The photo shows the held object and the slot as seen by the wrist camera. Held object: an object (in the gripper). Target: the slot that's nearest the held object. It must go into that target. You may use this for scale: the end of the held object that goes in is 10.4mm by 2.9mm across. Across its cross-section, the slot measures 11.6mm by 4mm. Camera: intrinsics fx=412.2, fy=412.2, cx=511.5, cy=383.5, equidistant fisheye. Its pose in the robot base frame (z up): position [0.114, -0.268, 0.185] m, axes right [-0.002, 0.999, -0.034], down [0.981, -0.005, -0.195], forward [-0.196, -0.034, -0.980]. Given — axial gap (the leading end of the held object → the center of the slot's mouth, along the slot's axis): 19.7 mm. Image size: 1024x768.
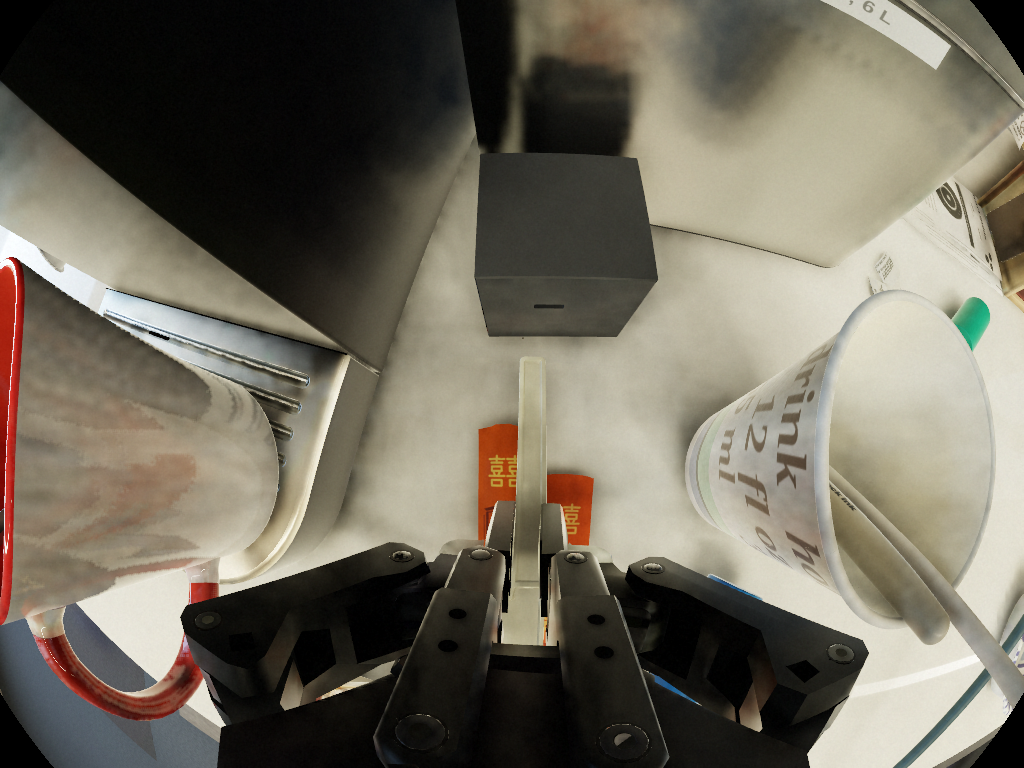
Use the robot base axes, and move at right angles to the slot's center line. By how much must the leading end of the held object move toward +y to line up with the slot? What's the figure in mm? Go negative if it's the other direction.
6.5

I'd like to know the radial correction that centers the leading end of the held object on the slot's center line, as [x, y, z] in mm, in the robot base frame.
[0.0, 6.5, 1.7]

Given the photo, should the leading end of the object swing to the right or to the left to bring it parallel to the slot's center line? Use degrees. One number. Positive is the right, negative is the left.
-1

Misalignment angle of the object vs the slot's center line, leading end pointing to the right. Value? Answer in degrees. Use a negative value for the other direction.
1

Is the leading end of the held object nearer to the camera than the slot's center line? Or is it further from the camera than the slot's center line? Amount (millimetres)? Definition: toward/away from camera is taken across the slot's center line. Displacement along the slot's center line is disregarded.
Further, 1.4 mm

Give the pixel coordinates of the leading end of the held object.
(532, 357)

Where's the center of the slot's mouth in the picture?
(549, 306)

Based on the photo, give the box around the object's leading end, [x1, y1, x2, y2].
[519, 356, 545, 358]

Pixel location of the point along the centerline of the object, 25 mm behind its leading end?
(532, 424)

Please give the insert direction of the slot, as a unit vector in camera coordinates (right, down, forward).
[0.00, -0.98, 0.20]

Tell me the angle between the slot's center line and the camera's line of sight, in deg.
68°

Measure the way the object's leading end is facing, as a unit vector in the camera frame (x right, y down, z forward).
[0.02, -0.98, 0.22]

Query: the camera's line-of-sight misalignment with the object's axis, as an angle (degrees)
74°

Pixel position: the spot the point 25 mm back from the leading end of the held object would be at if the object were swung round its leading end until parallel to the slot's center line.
(533, 424)

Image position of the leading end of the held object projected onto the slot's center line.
(550, 356)

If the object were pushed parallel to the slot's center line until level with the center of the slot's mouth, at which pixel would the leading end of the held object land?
(532, 308)

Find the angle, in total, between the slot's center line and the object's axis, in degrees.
2°

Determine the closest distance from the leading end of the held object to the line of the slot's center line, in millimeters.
6.7 mm
